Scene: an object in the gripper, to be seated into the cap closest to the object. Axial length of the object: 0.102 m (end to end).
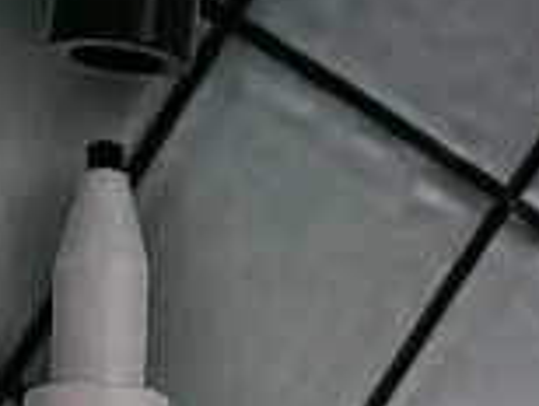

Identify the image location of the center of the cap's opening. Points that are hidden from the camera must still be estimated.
(118, 60)
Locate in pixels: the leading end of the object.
(105, 147)
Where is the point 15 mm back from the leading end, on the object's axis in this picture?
(100, 284)
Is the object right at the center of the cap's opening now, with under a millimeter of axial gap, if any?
no
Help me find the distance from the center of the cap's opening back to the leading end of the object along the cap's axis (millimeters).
8.7
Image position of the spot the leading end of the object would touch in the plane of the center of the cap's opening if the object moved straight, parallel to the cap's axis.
(115, 64)
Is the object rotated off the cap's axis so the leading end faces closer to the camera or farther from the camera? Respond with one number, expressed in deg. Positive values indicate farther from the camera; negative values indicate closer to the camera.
11
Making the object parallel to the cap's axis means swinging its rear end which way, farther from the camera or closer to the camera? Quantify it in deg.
11° farther
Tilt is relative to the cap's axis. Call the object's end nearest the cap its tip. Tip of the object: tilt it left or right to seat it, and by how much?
Right by 5°
